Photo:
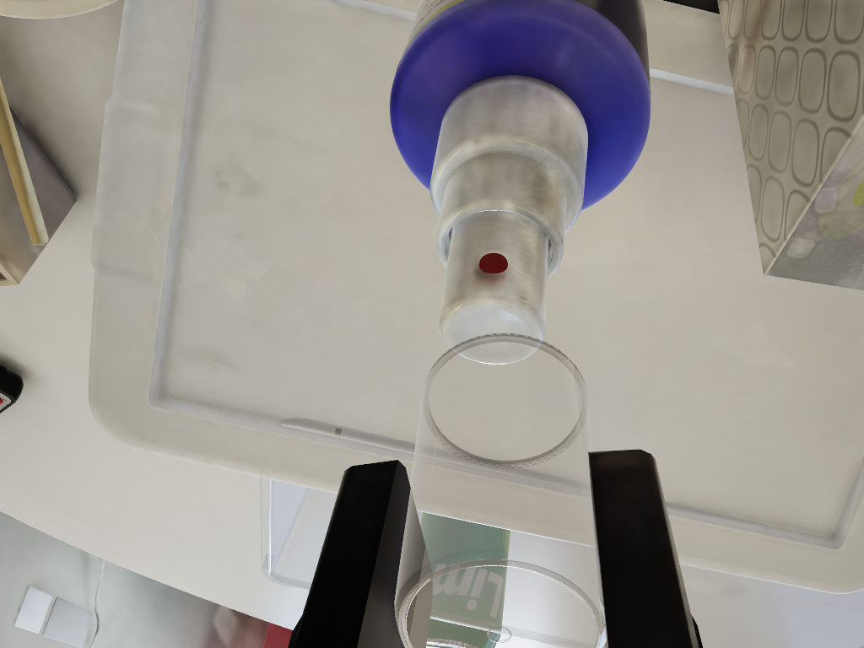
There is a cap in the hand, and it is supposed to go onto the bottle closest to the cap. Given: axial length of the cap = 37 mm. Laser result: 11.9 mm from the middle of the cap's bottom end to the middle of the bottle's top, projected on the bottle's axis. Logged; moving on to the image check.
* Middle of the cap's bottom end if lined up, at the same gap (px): x=481, y=400
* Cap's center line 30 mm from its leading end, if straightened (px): x=480, y=621
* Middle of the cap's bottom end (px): x=504, y=402
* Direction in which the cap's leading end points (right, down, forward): [0.10, -0.52, 0.85]
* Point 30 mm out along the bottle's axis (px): x=466, y=520

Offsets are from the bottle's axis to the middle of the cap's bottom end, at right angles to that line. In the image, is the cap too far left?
No

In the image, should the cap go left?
Yes
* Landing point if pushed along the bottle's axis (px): x=511, y=337

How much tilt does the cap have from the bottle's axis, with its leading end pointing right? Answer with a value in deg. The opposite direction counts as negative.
-3

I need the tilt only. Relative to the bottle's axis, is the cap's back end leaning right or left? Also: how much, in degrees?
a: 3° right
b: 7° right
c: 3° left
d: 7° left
a

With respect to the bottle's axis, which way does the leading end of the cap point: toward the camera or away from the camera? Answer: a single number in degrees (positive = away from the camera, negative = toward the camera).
19

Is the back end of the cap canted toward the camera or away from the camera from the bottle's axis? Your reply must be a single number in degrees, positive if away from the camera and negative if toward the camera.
-19
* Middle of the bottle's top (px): x=490, y=335
